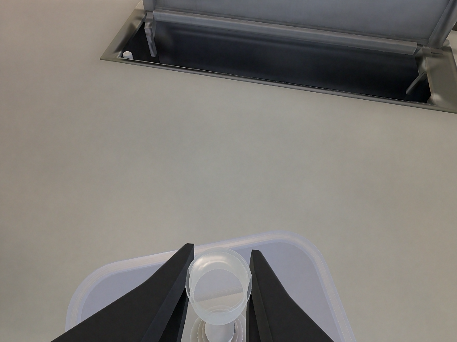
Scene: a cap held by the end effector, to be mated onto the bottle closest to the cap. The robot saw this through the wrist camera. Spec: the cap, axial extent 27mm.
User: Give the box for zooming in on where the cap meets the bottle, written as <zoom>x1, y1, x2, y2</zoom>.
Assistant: <zoom>160, 212, 290, 342</zoom>
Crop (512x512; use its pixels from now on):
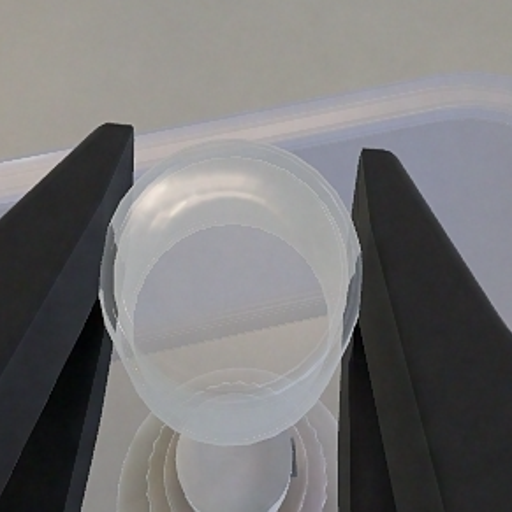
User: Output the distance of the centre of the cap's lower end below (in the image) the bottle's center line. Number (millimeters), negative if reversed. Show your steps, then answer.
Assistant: Lower end at (231, 325), bottle at (234, 455)
Gap along the axis ≈ 30.6 mm
Pushed straight on, it lands at (235, 382)
Its miss has a component of 73.2 px toward the top of the picture
Scale that way ≈ 9.31 px/mm
Offset = 73.2 / 9.31 = 7.9 mm
Final answer: -7.9
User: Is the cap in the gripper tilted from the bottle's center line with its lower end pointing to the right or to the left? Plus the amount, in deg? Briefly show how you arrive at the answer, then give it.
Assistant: Lower end at (231, 325)
20 mm back along its center line: (231, 282)
If it were straight, that would be at (226, 272)
The difference has a component of 4.8 px to the right
At about 11.84 px/mm, that's 4.8 / 11.84 = 0.4 mm
Its back end leans asin(0.4 / 20) = 1° that way, so its lower end points to the left
Final answer: Left, 1 degree
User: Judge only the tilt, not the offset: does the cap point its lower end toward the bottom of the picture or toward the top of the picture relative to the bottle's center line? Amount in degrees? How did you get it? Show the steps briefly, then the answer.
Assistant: Lower end at (231, 325)
20 mm back along its center line: (231, 282)
If it were straight, that would be at (226, 272)
The difference has a component of 9.6 px toward the bottom of the picture
At about 12.17 px/mm, that's 9.6 / 12.17 = 0.8 mm
Its back end leans asin(0.8 / 20) = 2° that way, so its lower end points toward the top of the picture
Final answer: Up, 2 degrees
